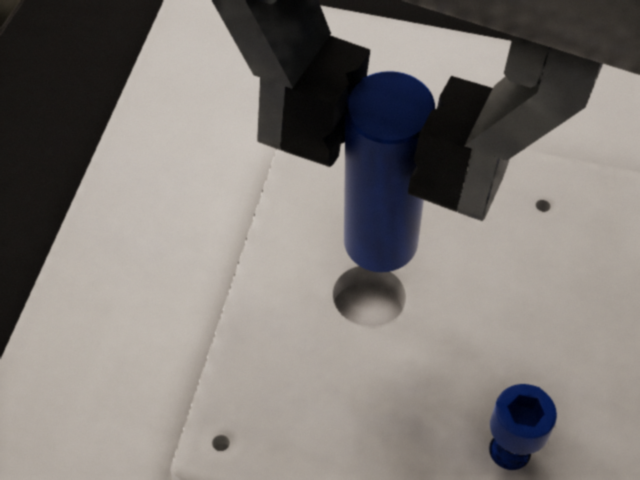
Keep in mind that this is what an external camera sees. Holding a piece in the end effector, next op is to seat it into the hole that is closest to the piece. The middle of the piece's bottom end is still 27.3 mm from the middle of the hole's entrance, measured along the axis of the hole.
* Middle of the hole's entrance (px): (369,295)
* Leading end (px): (380,240)
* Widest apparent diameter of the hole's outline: 73 px
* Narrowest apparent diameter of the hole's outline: 60 px
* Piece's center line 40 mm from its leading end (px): (388,134)
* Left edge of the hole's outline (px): (333,290)
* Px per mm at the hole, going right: 4.2
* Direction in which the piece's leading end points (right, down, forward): [0.01, 0.49, 0.87]
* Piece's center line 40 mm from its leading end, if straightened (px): (398,115)
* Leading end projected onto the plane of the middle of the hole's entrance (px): (371,308)

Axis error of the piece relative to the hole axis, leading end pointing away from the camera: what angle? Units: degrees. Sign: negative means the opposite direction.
6.8

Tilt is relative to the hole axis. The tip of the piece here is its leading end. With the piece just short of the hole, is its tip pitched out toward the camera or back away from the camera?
Back away from the camera

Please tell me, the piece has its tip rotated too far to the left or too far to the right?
Too far to the right.

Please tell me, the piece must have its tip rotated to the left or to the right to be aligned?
To the left.

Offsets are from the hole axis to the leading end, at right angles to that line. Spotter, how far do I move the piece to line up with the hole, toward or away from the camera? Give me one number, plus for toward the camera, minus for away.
-4 mm
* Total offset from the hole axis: 4 mm
